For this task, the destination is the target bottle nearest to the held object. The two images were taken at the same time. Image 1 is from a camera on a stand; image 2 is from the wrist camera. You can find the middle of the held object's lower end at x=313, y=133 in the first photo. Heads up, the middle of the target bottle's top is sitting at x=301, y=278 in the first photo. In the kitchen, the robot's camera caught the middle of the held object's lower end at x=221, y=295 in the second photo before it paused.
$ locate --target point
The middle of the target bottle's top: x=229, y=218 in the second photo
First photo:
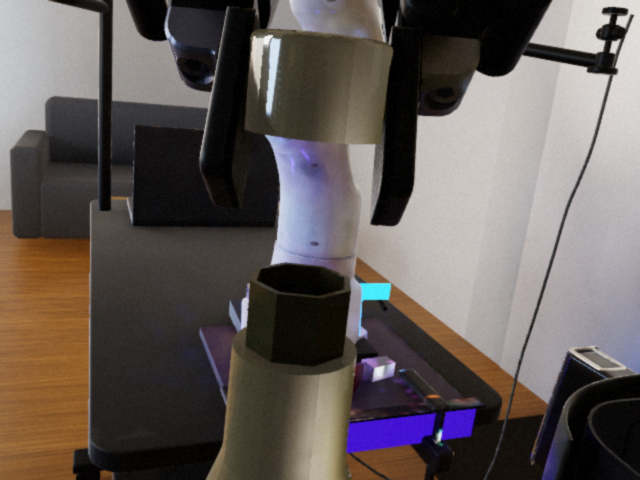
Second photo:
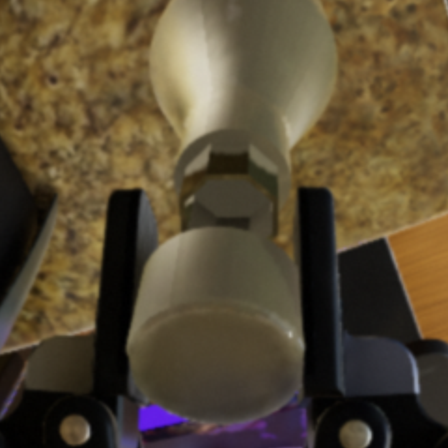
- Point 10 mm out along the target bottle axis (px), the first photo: x=305, y=238
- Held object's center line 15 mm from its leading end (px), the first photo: x=320, y=61
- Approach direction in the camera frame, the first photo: [-0.10, 0.96, 0.26]
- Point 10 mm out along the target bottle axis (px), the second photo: x=227, y=241
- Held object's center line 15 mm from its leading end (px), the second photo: x=217, y=351
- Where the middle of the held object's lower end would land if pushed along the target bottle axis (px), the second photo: x=230, y=199
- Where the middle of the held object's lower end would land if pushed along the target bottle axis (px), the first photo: x=298, y=285

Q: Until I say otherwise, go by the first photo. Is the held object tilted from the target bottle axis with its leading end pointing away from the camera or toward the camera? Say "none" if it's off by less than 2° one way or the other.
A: none

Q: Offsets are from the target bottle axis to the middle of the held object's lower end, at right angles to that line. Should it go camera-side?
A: No.

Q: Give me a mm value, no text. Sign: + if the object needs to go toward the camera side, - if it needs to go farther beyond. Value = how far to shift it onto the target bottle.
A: -5

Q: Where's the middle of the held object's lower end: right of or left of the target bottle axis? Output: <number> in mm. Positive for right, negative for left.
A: -1

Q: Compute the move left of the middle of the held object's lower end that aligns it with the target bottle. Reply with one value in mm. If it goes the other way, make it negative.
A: -1
